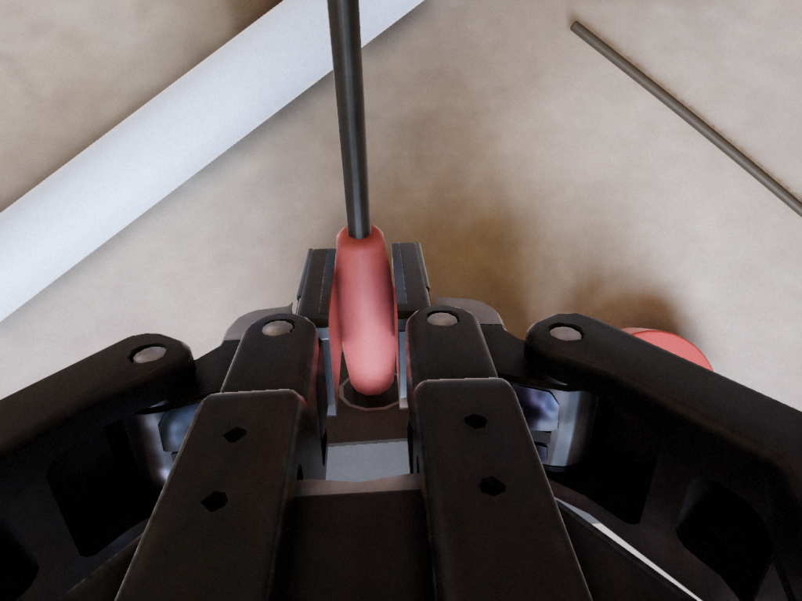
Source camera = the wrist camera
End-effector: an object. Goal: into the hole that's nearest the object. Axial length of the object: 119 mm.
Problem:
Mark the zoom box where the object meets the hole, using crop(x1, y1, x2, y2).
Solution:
crop(220, 200, 510, 490)
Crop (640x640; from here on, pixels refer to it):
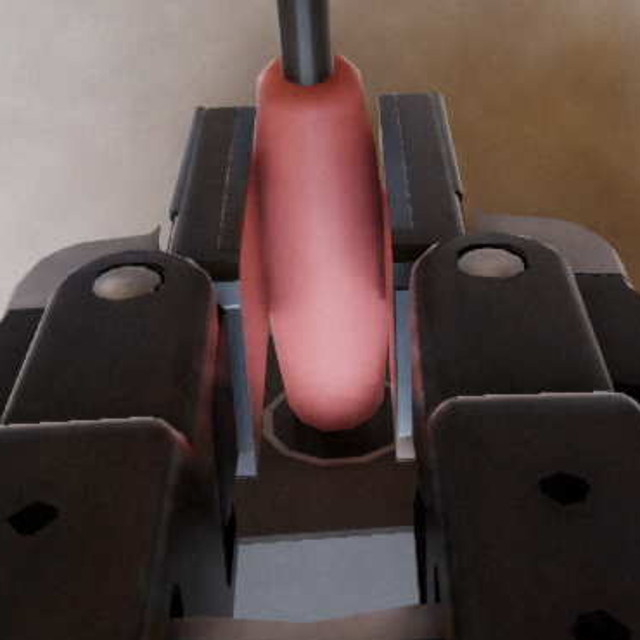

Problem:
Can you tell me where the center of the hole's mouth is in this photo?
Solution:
[340, 416]

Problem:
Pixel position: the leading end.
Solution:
[336, 400]

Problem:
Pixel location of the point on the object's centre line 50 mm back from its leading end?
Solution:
[311, 77]

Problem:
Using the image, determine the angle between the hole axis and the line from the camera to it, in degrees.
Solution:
56°

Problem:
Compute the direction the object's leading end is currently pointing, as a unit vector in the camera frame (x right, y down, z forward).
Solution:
[0.01, 0.72, 0.70]

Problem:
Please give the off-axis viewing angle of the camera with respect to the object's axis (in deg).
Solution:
37°

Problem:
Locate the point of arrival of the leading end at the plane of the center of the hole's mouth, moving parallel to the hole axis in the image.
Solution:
[337, 419]

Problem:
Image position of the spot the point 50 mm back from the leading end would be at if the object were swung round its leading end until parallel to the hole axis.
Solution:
[313, 2]

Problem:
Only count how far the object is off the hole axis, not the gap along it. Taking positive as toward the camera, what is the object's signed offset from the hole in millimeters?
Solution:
+0.6 mm

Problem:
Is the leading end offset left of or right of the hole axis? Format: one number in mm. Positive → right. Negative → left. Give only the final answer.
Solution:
-0.4

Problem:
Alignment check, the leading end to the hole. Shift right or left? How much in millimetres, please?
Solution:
Right, 0.4 mm

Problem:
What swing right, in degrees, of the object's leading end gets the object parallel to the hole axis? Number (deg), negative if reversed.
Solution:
-1

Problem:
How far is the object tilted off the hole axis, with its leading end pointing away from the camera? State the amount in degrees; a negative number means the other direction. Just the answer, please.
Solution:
20

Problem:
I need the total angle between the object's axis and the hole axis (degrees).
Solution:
20°
